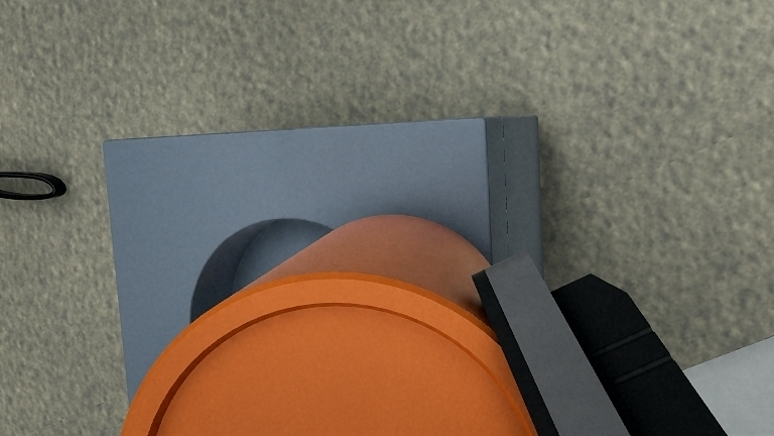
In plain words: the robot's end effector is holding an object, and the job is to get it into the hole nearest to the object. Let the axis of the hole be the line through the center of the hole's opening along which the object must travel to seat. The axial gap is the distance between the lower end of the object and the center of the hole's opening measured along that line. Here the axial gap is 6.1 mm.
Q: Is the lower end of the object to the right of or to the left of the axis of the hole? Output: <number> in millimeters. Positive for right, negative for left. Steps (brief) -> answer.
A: Leading end at (393, 332), hole at (292, 335)
Gap along the axis ≈ 6.1 mm
Pushed straight in, it lands at (401, 324)
Its miss has a component of 110.1 px right
Scale that way ≈ 4.3 px/mm
Offset = 110.1 / 4.3 = 25.6 mm
=> +25.6
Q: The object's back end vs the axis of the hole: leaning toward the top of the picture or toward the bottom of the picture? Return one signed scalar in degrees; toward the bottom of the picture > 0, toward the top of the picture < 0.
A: -3
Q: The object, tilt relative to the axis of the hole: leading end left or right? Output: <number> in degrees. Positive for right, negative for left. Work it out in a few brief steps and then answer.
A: Leading end at (393, 332)
50 mm back along its center line: (368, 410)
If it were straight, that would be at (288, 423)
The difference has a component of 76.8 px right
At about 6.51 px/mm, that's 76.8 / 6.51 = 11.8 mm
Its back end leans asin(11.8 / 50) = 14° that way, so its leading end points left
=> -14
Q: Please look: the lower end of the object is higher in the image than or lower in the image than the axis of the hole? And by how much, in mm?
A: Higher, 4.7 mm
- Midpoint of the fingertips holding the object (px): (334, 433)
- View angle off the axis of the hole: 30°
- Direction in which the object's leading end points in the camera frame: [0.08, -0.08, 0.99]
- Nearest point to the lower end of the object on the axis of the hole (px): (280, 342)
